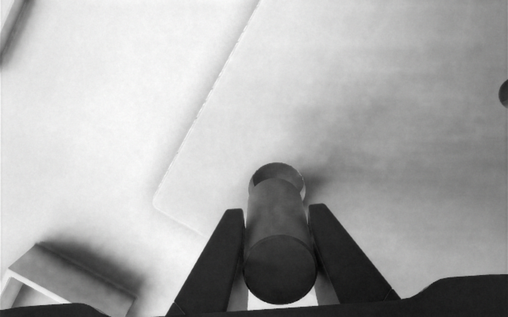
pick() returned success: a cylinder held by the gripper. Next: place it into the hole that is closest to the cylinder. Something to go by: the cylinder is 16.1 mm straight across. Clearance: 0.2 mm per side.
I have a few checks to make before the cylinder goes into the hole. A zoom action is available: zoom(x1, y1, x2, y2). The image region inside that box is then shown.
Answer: zoom(180, 130, 340, 290)
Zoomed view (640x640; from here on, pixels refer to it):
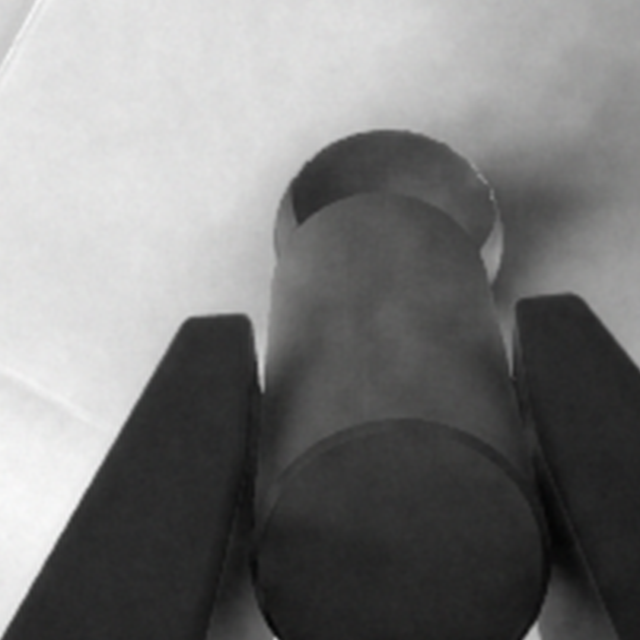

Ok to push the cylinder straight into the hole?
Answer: Not yet. Swing the cylinder's rear end 4 deg left, pivoting on its leading end. Move the cylinder 3 mm closer to the camera. Then slide it straight in.
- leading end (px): x=379, y=296
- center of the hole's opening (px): x=388, y=239
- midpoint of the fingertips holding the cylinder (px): x=360, y=367
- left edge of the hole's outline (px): x=276, y=224
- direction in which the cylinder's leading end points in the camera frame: [0.01, -0.22, 0.98]
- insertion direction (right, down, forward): [0.08, -0.23, 0.97]
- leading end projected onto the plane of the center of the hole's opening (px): x=382, y=280
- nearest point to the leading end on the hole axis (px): x=386, y=254
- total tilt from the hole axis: 4 deg
